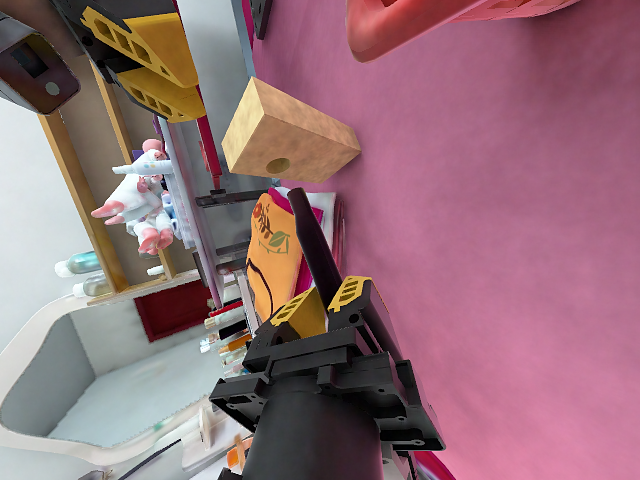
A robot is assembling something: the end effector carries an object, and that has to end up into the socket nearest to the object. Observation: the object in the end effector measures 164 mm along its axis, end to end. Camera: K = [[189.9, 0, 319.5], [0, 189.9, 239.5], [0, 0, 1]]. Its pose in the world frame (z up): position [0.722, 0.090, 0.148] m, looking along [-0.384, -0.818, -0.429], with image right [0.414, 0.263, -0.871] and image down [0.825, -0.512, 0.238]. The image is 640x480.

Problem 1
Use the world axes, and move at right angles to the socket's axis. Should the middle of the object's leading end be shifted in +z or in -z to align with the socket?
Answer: +z
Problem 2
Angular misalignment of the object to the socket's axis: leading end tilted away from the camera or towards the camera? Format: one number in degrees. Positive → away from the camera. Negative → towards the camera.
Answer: 0
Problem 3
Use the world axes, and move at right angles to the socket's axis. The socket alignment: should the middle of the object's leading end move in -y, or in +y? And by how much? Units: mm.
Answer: +y, 4 mm
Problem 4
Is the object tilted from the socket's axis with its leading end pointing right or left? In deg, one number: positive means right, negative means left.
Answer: -1
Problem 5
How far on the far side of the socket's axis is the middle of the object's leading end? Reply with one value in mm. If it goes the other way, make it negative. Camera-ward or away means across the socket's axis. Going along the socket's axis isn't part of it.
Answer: +7
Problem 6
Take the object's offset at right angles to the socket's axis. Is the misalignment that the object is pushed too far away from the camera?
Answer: Yes
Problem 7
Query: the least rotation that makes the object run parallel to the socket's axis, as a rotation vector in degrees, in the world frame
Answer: [0, -1, 0]
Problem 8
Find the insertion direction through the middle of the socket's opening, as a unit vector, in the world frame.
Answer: [-0.96, 0.28, 0.00]
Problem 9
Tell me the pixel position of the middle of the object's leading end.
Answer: (295, 191)
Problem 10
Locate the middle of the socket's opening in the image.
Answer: (278, 166)
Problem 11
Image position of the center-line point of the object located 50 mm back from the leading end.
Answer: (312, 240)
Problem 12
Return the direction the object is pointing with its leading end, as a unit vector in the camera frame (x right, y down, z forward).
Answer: [-0.34, -0.93, 0.13]
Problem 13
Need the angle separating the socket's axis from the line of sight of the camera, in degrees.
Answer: 59°
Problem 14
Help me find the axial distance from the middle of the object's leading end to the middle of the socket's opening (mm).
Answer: 25 mm
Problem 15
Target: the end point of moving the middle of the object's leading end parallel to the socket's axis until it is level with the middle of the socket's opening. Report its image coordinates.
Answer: (287, 167)
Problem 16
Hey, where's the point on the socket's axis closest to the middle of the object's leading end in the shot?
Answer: (286, 190)
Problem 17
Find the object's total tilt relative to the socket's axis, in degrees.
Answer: 1°
